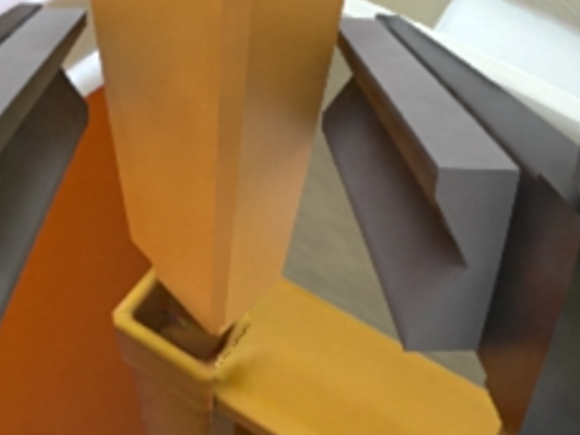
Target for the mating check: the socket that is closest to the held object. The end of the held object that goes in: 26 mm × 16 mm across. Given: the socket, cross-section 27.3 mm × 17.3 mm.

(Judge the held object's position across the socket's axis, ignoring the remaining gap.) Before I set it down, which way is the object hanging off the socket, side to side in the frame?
Right
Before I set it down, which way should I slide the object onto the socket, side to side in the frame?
Left
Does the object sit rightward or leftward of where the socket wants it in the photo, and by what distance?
Rightward, 6.8 mm
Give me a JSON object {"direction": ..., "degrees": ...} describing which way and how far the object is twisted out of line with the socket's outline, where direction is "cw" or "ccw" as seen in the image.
{"direction": "cw", "degrees": 14}
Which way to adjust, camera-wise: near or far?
Far.
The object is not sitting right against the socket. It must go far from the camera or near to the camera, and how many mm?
Far from the camera, by 4.4 mm.
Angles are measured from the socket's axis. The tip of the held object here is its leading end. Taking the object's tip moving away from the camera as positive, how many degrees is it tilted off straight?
7°
